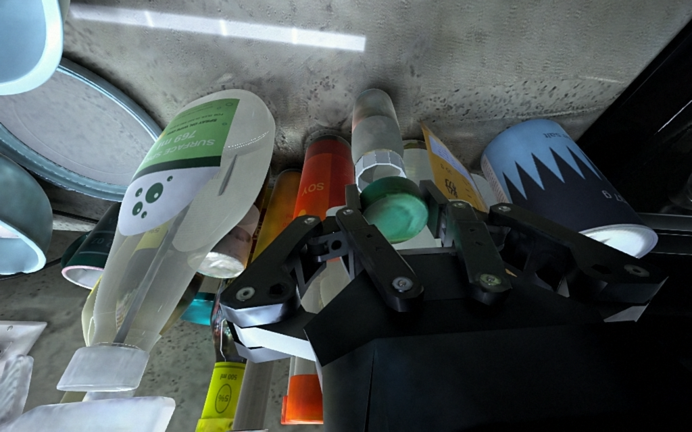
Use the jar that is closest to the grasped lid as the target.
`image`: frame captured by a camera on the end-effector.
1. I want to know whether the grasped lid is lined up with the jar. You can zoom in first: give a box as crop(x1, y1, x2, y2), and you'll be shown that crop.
crop(300, 120, 440, 260)
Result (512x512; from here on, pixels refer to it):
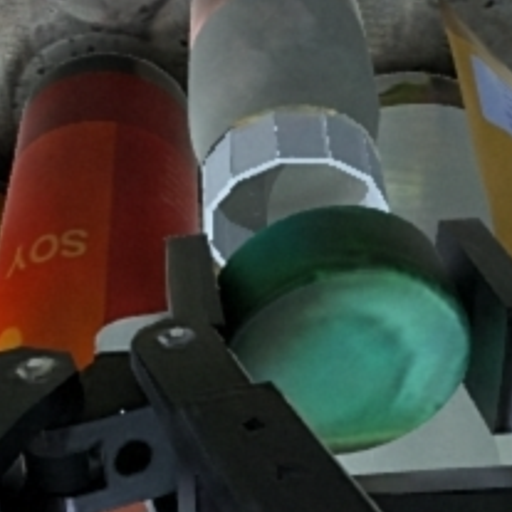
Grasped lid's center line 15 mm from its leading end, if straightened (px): (333, 374)
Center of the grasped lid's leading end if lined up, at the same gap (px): (306, 334)

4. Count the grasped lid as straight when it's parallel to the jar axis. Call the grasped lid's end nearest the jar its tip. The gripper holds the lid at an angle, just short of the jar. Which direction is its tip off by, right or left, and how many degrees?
Left, 5 degrees

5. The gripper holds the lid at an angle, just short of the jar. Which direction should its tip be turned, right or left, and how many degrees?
Right, 5 degrees
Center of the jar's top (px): (295, 227)
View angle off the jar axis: 45 degrees
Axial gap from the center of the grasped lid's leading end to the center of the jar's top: 27.2 mm
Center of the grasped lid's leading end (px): (324, 305)

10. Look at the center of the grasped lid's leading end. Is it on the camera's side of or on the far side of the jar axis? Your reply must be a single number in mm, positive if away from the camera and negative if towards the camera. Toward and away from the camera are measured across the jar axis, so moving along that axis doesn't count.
-7.4

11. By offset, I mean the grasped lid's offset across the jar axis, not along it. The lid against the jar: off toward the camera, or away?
toward the camera

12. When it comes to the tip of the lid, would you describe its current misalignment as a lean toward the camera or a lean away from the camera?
Away
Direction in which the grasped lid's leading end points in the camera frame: [-0.05, -0.65, 0.76]
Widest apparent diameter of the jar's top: 186 px
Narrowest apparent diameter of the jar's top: 131 px
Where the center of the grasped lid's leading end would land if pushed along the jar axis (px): (311, 197)

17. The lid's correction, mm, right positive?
-3.7 mm

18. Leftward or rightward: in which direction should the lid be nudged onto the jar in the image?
Leftward
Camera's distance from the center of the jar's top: 19.3 cm
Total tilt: 12 degrees
